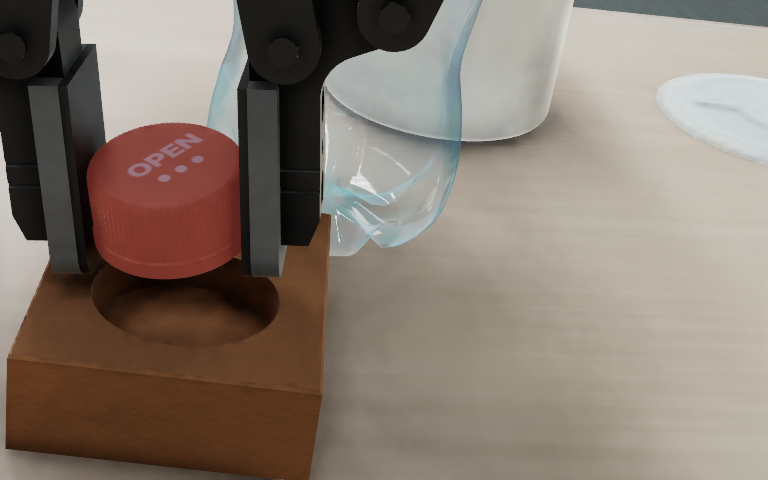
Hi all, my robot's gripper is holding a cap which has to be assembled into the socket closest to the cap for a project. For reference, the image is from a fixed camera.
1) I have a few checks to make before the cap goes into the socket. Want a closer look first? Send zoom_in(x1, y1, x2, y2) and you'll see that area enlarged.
zoom_in(0, 80, 350, 430)
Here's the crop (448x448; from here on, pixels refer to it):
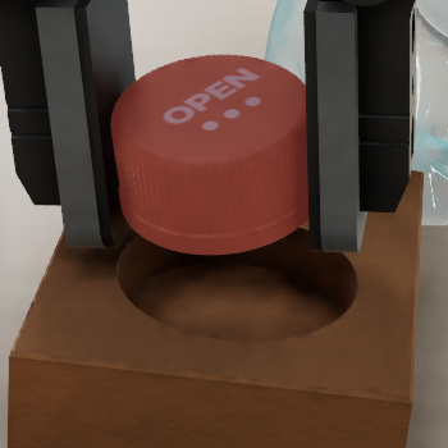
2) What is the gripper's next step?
Tilt the cap's rear end 9° right and 9° away from the camera, pivoting on its leading end. Shift the cap 3.4 mm right and 4.0 mm toward the camera. Then guide it straight in.
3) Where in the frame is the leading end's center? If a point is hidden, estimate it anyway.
(222, 190)
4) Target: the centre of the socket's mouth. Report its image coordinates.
(238, 273)
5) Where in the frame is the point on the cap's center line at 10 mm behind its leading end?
(215, 134)
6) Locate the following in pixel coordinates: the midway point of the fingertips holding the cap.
(222, 181)
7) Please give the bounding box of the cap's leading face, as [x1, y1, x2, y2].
[121, 131, 323, 255]
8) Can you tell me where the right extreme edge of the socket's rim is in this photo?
(358, 283)
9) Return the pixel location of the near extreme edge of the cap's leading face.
(218, 255)
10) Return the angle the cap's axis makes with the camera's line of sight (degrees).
52°
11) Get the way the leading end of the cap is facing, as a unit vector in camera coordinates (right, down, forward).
[-0.01, 0.78, 0.62]
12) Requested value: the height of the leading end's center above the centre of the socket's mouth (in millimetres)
11.3 mm
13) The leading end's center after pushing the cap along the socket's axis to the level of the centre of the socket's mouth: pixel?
(216, 257)
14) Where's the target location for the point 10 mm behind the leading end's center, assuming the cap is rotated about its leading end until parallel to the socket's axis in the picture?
(227, 129)
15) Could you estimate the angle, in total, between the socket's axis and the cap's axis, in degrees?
13°
